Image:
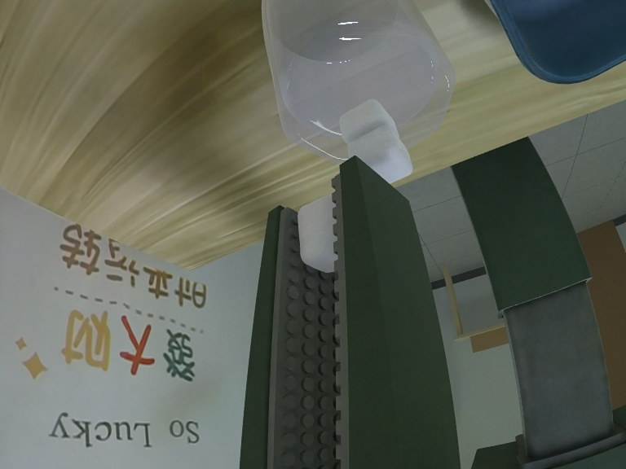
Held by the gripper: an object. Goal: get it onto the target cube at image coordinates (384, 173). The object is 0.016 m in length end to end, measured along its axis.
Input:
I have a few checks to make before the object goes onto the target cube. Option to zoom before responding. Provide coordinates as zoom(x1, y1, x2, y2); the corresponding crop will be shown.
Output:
zoom(80, 60, 440, 420)
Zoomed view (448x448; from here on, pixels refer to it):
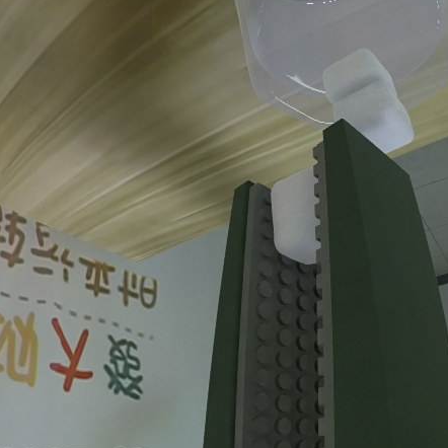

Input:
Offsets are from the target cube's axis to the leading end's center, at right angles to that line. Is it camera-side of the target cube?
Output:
Yes.

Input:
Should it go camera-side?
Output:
No.

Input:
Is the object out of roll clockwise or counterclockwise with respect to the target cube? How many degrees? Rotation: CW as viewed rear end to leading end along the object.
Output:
Clockwise, 1 deg

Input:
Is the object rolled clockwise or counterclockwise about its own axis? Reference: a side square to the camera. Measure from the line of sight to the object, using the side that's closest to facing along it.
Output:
Counterclockwise

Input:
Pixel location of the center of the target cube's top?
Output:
x=379, y=141

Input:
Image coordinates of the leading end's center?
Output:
x=314, y=179

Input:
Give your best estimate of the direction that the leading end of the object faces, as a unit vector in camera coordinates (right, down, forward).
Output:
[-0.08, -0.89, 0.45]

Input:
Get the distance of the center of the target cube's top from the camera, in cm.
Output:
10.0 cm

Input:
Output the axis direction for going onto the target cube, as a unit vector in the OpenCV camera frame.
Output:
[-0.09, -0.89, 0.45]

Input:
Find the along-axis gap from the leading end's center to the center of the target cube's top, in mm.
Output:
14.4 mm

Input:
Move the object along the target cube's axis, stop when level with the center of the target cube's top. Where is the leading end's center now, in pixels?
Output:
x=306, y=126

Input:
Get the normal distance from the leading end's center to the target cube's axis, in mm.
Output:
20.1 mm
